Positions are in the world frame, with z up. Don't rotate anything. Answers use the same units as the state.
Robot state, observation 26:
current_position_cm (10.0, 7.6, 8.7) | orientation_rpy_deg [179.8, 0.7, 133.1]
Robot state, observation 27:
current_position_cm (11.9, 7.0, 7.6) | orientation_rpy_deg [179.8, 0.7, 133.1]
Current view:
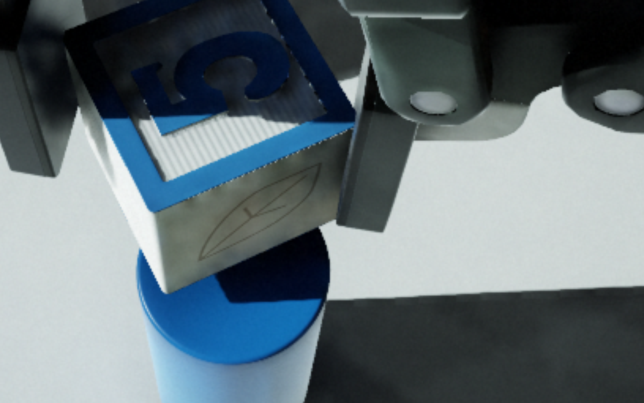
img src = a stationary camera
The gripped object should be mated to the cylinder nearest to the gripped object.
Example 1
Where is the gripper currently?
(11.9, 7.0, 7.6)
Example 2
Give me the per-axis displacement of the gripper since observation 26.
(1.9, -0.6, -1.1)
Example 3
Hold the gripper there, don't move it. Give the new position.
(11.9, 7.0, 7.6)
